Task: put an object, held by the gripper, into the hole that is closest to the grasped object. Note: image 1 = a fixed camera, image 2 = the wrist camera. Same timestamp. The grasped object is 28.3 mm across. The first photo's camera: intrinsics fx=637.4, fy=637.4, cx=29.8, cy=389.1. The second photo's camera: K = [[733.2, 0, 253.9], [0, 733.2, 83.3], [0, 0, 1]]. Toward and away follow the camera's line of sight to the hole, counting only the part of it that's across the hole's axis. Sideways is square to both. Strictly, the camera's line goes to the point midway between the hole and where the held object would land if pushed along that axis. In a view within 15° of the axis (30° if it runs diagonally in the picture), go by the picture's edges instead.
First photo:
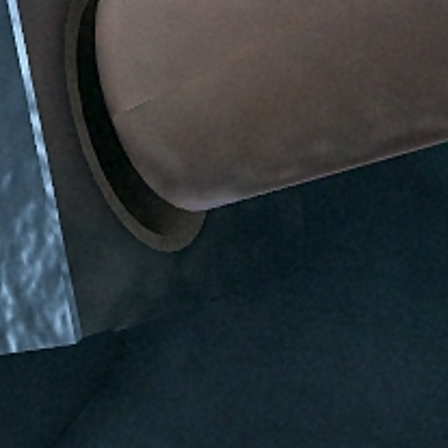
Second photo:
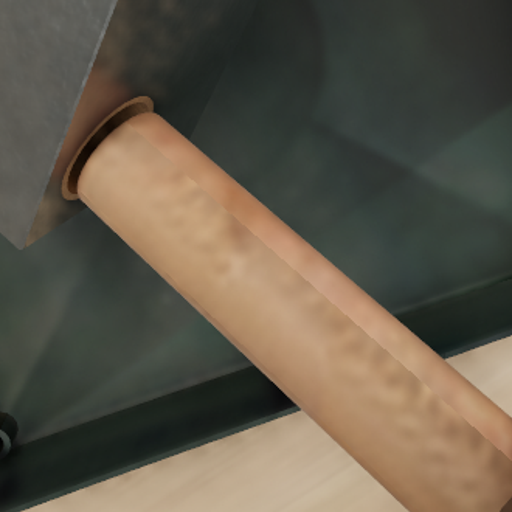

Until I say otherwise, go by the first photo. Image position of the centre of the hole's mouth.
(149, 115)
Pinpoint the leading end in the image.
(168, 90)
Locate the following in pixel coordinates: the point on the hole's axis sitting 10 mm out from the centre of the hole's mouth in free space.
(228, 83)
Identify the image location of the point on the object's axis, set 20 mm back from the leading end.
(353, 6)
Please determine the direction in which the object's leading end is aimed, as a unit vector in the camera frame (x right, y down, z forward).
[-0.70, 0.06, 0.71]
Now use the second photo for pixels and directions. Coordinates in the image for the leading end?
(118, 154)
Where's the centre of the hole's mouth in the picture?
(109, 148)
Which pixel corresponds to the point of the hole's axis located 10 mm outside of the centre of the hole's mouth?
(138, 172)
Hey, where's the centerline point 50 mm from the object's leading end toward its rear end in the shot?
(266, 288)
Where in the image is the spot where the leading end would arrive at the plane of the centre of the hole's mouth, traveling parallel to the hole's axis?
(107, 146)
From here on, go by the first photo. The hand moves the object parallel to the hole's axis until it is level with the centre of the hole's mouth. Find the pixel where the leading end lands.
(141, 101)
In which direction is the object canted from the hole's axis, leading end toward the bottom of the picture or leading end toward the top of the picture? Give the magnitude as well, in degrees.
down, 1°
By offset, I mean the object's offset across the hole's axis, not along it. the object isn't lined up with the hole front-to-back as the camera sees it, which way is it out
forward, toward the camera
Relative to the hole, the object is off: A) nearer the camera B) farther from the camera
A
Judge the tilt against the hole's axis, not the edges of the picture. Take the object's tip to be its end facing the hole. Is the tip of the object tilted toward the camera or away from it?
away
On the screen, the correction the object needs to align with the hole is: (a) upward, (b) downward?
(b) downward
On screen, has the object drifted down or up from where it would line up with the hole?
Up
